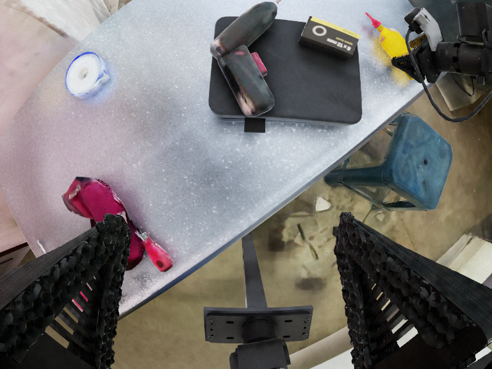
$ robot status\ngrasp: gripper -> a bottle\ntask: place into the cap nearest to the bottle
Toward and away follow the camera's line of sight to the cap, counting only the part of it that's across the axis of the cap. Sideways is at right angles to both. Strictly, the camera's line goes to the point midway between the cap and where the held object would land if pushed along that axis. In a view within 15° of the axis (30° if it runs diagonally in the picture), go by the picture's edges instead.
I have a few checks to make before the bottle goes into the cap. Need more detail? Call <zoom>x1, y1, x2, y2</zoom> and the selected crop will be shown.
<zoom>340, 0, 440, 100</zoom>
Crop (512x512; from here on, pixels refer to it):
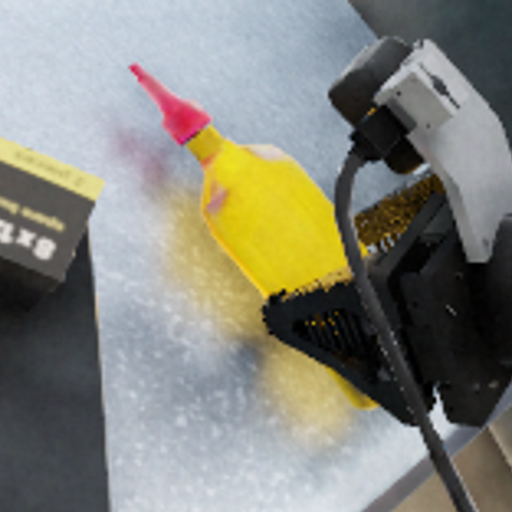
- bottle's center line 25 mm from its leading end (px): (239, 181)
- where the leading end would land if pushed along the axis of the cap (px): (195, 132)
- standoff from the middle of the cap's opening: 1.4 mm
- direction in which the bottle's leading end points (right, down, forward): [-0.70, -0.71, -0.12]
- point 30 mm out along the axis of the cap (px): (244, 188)
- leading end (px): (197, 134)
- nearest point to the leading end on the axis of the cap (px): (198, 135)
